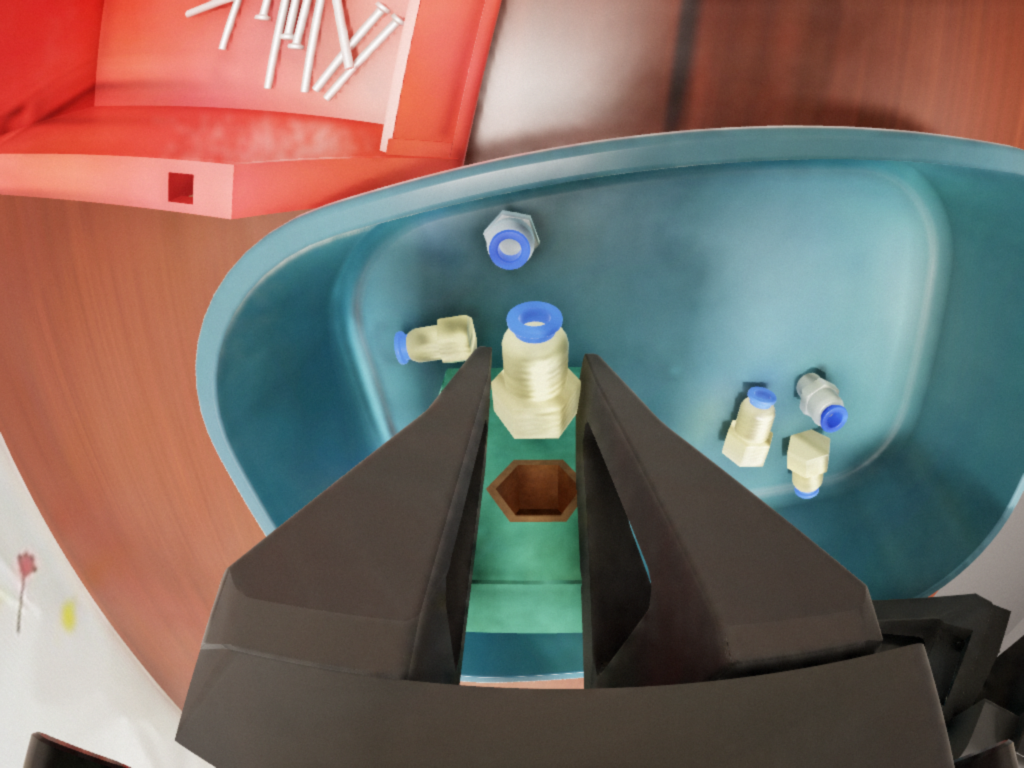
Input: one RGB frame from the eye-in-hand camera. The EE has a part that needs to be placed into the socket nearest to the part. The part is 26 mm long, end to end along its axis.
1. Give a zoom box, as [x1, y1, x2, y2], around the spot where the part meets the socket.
[330, 270, 670, 610]
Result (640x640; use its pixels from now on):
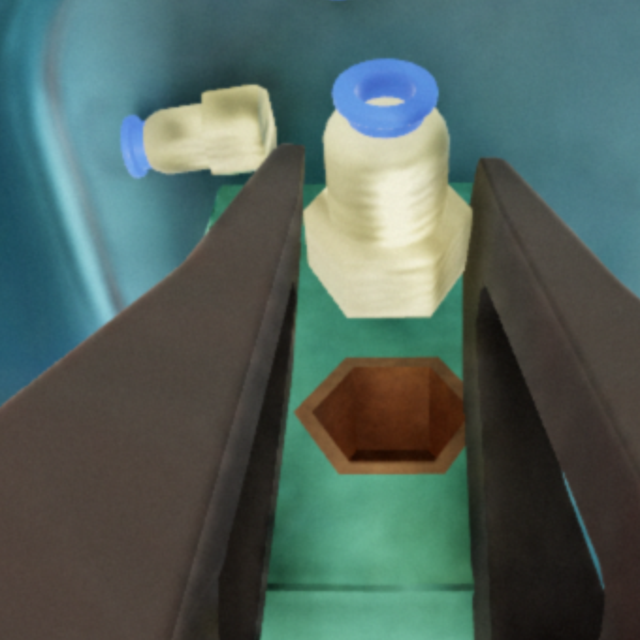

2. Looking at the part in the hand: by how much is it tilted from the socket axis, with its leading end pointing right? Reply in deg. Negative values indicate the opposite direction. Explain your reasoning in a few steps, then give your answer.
Leading end at [388, 267]
20 mm back along its center line: [386, 132]
If it were straight, that would be at [386, 112]
The difference has a component of 0.5 px left
At about 9.49 px/mm, that's 0.5 / 9.49 = 0.1 mm
Its tail end leans asin(0.1 / 20) = 0° that way
Final answer: 0

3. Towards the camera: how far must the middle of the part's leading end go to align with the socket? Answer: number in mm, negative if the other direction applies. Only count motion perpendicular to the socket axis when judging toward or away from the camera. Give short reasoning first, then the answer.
Leading end at [388, 267], socket at [392, 411]
Gap along the axis ≈ 19.6 mm
Pushed straight in, it lands at [390, 392]
Its miss has a component of 19.1 px away from the camera
Scale that way ≈ 5.22 px/mm
Offset = 19.1 / 5.22 = 3.7 mm
Final answer: 3.7

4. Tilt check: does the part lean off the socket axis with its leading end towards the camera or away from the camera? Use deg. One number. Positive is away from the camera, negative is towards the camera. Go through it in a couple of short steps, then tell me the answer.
If it were straight, the part would be seen about 56° from end-on
It's seen about 44° from end-on
Its tail end leans 56 - 44 = 12° towards the camera, so its leading end points away from the camera
Final answer: 12

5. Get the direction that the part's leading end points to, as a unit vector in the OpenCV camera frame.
[0.05, 0.73, 0.68]

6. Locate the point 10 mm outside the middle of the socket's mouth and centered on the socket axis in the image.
[391, 350]

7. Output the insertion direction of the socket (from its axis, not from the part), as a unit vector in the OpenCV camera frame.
[0.04, 0.86, 0.52]
